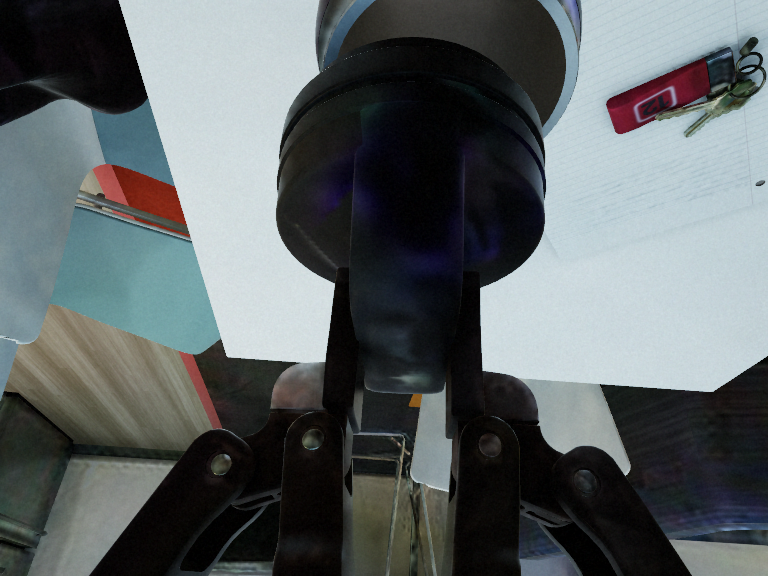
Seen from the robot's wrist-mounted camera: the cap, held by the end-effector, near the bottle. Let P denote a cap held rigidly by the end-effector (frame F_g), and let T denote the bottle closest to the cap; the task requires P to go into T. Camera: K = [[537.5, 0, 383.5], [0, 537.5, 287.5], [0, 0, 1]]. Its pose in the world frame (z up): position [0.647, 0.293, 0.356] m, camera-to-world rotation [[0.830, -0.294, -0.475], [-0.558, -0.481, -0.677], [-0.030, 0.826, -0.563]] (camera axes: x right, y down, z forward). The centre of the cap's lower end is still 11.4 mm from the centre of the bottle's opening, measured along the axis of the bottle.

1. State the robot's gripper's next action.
Swing the cap's tail end 5° toward the camera, pivoting on its leading end. Move the cap 11.6 mm right and 7.6 mm toward the camera. Then slide it straight in.
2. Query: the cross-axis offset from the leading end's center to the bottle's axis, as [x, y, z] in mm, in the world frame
[13.8, 1.2, 0.0]
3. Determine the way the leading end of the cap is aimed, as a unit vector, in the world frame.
[0.07, 0.07, -1.00]
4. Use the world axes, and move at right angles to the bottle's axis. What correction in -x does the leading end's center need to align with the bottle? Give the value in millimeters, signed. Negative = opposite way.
-13.8
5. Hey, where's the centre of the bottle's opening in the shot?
[447, 90]
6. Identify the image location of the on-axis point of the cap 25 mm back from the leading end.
[409, 200]
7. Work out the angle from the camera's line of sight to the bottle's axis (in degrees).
36
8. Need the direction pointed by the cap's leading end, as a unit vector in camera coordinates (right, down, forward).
[0.05, -0.88, 0.48]
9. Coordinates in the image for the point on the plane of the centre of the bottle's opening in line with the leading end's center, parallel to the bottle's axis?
[411, 112]
